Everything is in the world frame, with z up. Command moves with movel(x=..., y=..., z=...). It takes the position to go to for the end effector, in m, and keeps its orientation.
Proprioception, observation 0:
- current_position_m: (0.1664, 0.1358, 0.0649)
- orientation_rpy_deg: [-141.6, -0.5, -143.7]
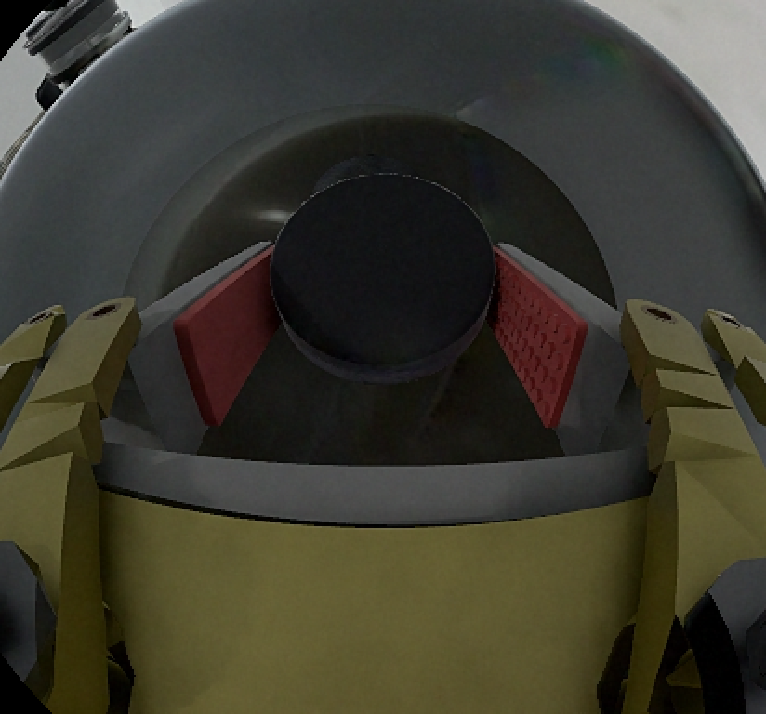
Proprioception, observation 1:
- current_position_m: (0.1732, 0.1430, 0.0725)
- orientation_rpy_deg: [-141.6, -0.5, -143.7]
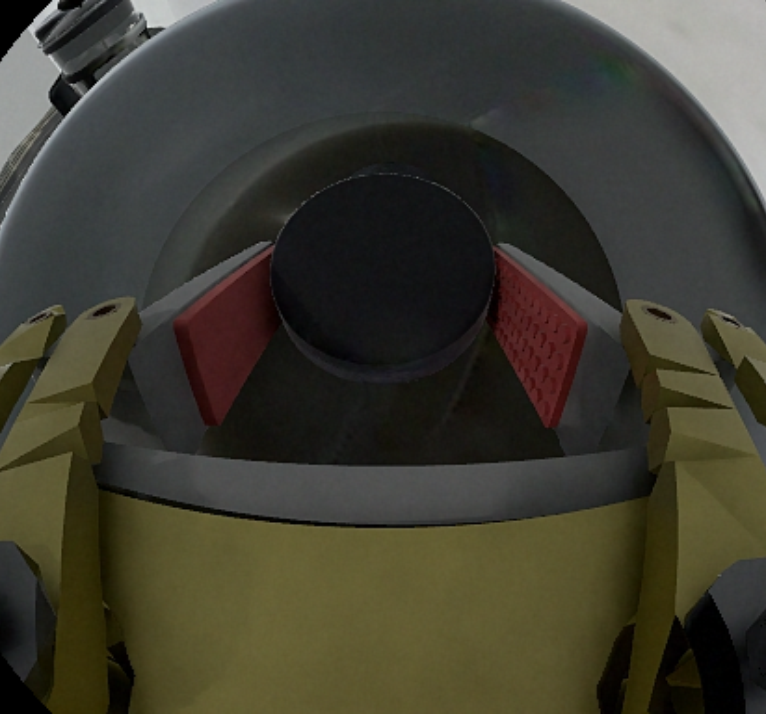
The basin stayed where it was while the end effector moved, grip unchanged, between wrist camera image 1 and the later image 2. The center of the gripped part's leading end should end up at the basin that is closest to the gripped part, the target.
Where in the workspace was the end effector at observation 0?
(0.1664, 0.1358, 0.0649)
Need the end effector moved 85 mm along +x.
movel(x=0.2582, y=0.1430, z=0.0725)
